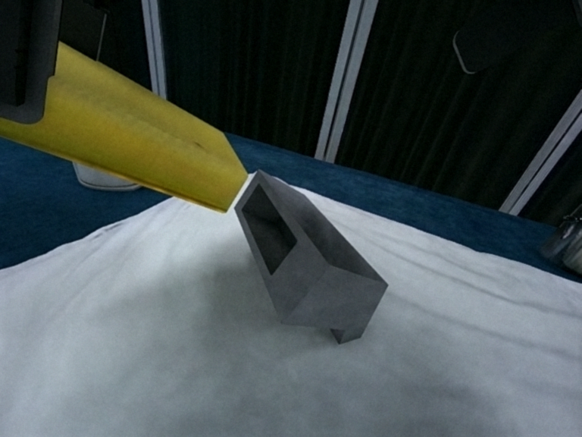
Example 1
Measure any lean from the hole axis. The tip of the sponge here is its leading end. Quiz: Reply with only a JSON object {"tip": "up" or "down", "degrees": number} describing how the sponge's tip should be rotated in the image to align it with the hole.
{"tip": "down", "degrees": 2}
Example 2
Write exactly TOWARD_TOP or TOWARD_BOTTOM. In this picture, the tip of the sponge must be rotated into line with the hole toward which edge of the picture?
TOWARD_BOTTOM
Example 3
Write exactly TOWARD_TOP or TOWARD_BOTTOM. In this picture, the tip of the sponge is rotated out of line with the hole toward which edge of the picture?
TOWARD_TOP
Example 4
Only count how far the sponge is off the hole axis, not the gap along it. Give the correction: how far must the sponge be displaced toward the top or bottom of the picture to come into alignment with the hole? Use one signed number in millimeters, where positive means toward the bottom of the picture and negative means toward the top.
+20.7 mm
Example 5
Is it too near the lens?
No
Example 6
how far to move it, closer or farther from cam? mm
closer, 11.0 mm
